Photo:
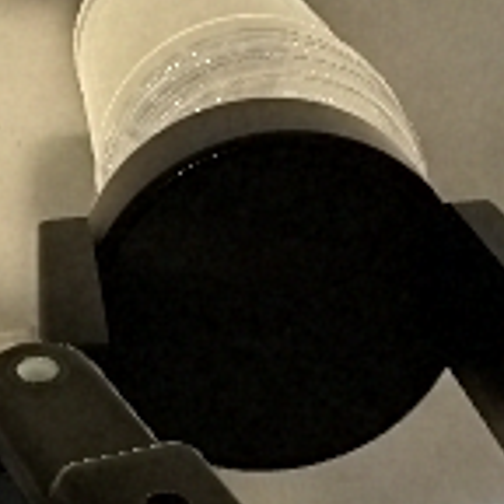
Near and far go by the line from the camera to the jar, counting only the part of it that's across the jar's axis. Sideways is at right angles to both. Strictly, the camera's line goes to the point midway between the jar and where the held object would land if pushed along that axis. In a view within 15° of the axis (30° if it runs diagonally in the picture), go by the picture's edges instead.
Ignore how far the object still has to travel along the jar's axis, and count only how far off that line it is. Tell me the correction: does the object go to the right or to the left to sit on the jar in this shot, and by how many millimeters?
To the right, 5.0 millimeters
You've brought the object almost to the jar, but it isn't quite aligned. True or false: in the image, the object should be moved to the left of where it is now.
False
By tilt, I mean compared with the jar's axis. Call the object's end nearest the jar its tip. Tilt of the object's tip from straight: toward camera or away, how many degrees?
Toward, 3°
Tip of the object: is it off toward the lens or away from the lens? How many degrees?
Toward the lens, 3°
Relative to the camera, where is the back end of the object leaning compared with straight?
Away from the camera
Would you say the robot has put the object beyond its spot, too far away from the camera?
Yes
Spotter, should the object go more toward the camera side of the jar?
Yes
